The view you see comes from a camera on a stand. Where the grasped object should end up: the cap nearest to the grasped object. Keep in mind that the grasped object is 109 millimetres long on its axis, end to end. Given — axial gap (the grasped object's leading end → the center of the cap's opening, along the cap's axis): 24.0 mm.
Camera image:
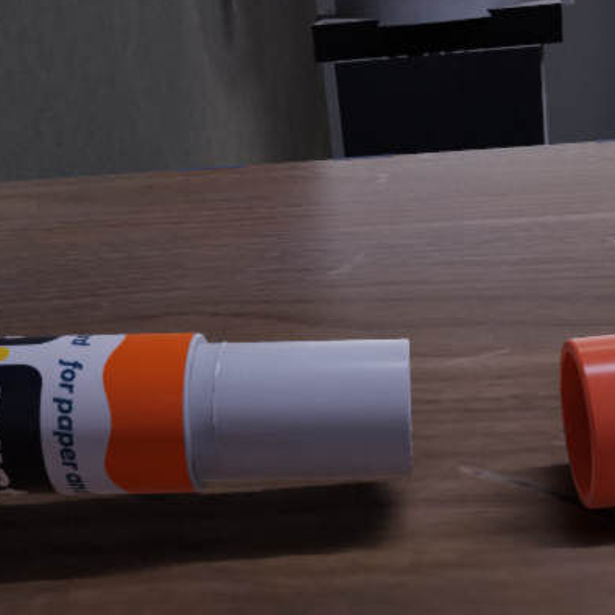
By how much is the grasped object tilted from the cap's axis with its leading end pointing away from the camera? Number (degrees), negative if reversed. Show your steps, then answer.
Leading end at [410, 407]
50 mm back along its center line: [80, 414]
If it were straight, that would be at [79, 442]
The difference has a component of 2.2 px farther from the camera
At about 1.79 px/mm, that's 2.2 / 1.79 = 1.2 mm
Its rear end leans asin(1.2 / 50) = 1° that way, so its leading end points closer to the camera
So: -1
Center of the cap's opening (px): [576, 423]
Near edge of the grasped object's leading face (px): [410, 406]
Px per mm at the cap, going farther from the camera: 1.2
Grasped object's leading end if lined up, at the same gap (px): [414, 440]
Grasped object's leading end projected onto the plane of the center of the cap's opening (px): [570, 390]
